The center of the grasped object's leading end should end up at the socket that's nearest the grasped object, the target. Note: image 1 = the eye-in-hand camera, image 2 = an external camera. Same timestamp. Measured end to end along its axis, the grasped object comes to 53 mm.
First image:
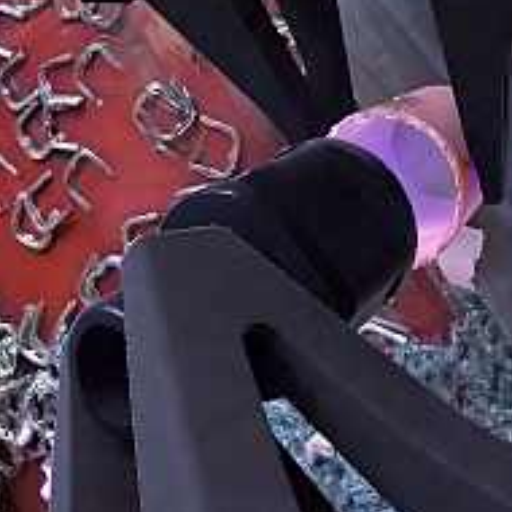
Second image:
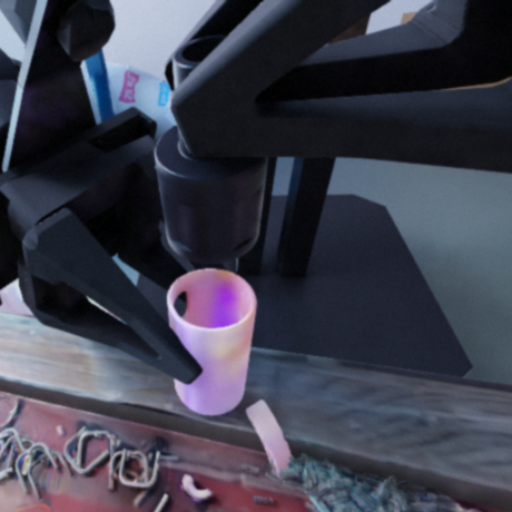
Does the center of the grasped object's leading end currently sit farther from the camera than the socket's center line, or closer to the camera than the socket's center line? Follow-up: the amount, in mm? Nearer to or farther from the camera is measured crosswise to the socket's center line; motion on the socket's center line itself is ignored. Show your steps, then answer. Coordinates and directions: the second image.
The second image: leading end at (211, 231), socket at (210, 297)
The first image: leading end at (339, 220), socket at (385, 188)
Let g be the gap along the axis, d the offset away from the second image's camera, and s the offset to the right in the second image
s ≈ -0.2 mm
In the second image it looks 20.2 mm out along the axis: 0.68 g + 0.73 d = 20.2
In the first image it looks 9.0 mm out along the axis: 0.33 g - 0.94 d - 0.03 s = 9.0
Solving: g = 29.0 mm, d = 0.6 mm
Answer: Farther, 0.6 mm

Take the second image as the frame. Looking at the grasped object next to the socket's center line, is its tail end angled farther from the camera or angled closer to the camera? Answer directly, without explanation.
Closer

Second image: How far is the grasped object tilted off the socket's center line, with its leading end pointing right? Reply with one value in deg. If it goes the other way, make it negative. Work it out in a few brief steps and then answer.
Leading end at (211, 231)
50 mm back along its center line: (208, 63)
If it were straight, that would be at (215, 48)
The difference has a component of 6.7 px left
At about 4.89 px/mm, that's 6.7 / 4.89 = 1.4 mm
Its tail end leans asin(1.4 / 50) = 2° that way, so its leading end points right
Answer: 2
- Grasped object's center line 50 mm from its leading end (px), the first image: (129, 362)
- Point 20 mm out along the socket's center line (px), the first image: (354, 211)
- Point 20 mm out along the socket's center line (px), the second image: (211, 254)
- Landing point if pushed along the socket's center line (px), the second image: (210, 295)
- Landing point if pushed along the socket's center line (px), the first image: (386, 186)
